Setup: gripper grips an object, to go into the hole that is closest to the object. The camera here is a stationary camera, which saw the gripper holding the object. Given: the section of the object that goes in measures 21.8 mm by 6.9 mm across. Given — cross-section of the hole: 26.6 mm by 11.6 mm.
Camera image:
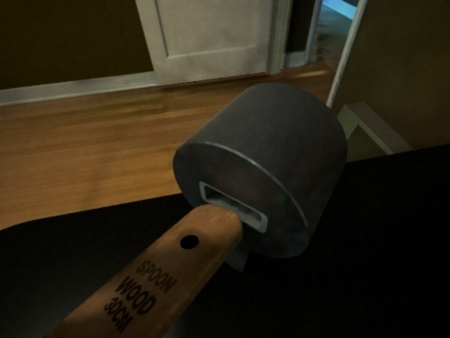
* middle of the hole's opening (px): (231, 206)
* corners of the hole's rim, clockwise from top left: (203, 183), (262, 214), (259, 230), (206, 200)
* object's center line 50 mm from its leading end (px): (110, 328)
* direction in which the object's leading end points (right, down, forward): [0.56, -0.42, 0.71]
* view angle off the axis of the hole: 63 degrees
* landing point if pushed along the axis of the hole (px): (231, 206)

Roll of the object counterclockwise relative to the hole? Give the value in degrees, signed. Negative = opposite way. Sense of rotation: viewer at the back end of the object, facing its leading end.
12

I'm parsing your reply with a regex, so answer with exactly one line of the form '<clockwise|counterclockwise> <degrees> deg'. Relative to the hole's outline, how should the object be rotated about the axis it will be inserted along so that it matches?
clockwise 12 deg

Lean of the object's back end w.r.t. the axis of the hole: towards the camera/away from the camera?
towards

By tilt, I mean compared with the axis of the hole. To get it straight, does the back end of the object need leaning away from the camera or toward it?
Away from the camera

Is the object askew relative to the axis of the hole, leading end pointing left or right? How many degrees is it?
right, 6 degrees

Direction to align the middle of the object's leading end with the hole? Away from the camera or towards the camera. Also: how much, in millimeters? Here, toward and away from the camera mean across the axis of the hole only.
0 mm
